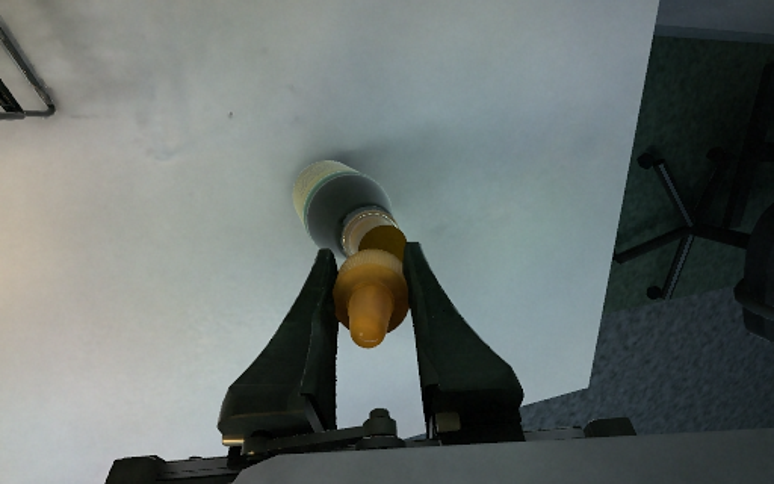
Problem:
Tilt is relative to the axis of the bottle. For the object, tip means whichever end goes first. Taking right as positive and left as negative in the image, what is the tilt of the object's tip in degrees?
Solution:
19°
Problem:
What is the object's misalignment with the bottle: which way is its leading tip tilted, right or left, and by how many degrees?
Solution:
Right, 19 degrees
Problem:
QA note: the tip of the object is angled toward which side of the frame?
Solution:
Right
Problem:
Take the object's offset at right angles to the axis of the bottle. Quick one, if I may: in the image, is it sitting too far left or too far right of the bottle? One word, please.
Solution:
left
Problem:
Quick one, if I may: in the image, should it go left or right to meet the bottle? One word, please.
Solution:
right
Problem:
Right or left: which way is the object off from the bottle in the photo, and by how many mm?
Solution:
Left, 11 mm
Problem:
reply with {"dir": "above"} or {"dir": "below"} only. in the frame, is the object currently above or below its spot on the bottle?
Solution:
{"dir": "below"}
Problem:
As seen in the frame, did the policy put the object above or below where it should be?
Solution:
Below
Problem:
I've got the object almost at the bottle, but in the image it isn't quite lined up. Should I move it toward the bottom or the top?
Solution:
top
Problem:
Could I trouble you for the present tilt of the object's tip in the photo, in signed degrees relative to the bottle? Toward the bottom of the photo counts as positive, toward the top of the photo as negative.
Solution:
+3°
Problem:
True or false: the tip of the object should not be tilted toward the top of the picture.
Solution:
False
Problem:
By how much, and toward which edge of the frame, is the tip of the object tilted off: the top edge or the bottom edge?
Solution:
3° toward the bottom edge
